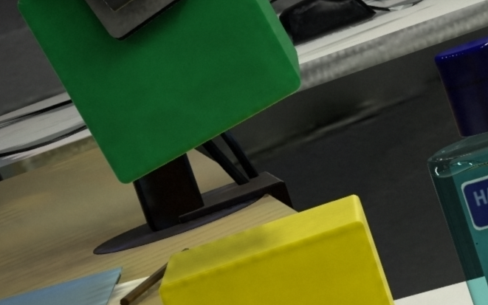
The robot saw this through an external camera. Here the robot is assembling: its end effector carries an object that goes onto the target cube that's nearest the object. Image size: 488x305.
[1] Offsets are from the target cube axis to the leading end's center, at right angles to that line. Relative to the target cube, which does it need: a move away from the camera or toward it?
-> toward
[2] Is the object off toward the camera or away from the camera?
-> away from the camera
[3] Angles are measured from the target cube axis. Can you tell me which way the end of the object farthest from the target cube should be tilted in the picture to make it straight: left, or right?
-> Right
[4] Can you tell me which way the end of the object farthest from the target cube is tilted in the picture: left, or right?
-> Left
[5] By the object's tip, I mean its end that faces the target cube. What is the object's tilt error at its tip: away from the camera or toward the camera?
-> The tip is off by 4° away from the camera.
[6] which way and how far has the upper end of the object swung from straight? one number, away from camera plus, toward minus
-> -4°
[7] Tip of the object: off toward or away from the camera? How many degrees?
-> Away, 4°
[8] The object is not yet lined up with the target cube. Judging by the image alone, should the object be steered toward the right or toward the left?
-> Toward the right
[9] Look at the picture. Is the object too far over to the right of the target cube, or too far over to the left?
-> left
